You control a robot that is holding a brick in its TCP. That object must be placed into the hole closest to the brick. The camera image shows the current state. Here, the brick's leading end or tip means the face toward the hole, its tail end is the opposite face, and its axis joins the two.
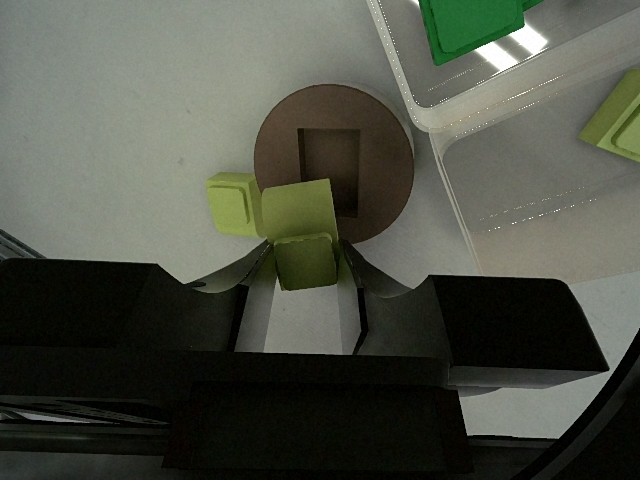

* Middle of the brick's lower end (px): (305, 227)
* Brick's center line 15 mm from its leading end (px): (304, 241)
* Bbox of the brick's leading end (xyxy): [264, 178, 342, 270]
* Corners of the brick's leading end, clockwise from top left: (264, 188), (329, 178), (342, 262), (285, 270)
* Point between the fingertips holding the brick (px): (308, 234)
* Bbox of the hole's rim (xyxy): [297, 128, 360, 218]
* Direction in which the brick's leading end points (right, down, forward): [0.01, -0.46, 0.89]
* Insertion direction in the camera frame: [0.25, -0.49, 0.83]
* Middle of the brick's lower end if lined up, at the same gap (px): (316, 191)
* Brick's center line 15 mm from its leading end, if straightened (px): (296, 242)
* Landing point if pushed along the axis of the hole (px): (317, 208)
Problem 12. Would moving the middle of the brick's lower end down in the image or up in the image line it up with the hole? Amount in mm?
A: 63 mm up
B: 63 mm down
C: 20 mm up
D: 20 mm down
C
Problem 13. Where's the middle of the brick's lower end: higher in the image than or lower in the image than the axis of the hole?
Lower
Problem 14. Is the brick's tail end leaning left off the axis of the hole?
No
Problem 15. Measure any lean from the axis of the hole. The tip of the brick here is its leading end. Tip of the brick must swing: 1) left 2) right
2
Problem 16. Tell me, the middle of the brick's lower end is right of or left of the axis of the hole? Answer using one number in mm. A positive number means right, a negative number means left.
-6
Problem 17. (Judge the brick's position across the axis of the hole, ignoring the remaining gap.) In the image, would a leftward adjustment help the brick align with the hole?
No
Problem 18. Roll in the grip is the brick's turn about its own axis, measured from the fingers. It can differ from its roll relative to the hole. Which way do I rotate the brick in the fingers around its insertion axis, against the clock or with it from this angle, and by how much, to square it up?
With the clock, 12°
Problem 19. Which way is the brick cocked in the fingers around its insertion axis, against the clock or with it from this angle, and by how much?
Against the clock, 12°
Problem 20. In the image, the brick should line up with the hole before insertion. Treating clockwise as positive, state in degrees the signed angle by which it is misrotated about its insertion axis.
-8°
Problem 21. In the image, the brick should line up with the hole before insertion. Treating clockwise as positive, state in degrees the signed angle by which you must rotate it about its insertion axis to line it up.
+8°
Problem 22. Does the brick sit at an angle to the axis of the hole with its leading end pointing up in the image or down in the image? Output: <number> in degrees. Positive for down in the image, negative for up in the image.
3
